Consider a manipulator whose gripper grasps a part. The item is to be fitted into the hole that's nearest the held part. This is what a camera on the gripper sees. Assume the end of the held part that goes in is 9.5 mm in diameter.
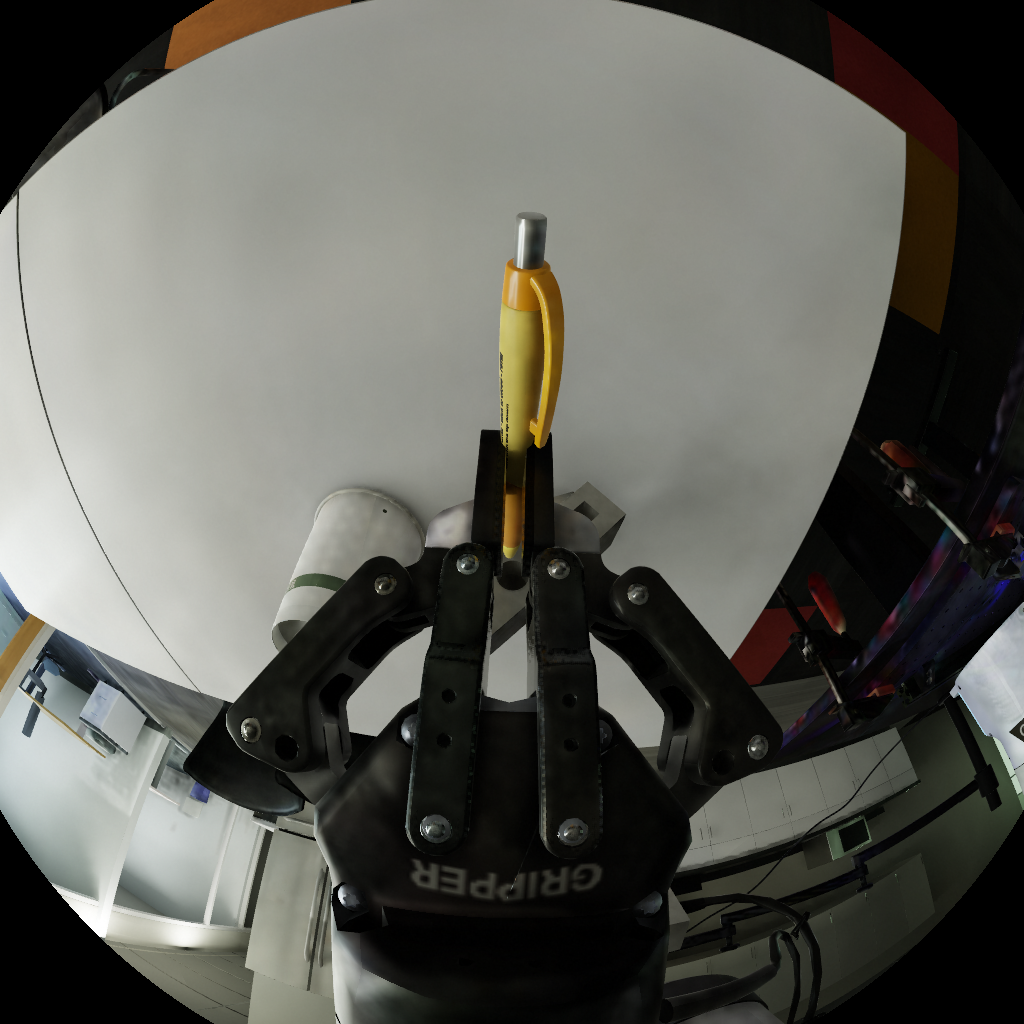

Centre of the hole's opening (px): (512, 575)
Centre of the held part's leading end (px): (509, 554)
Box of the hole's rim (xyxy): [496, 560, 528, 590]
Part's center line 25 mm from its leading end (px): (511, 526)
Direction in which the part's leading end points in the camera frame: [-0.03, 0.52, 0.85]
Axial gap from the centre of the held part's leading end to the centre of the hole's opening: 13 mm
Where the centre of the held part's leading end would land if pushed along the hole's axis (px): (509, 566)
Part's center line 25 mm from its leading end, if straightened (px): (510, 526)
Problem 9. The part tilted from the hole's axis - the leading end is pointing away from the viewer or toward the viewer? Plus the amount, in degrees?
0°
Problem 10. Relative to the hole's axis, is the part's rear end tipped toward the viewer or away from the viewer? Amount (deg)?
0°
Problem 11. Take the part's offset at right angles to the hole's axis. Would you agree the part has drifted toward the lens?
No
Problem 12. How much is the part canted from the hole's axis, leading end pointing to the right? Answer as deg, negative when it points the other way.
-1
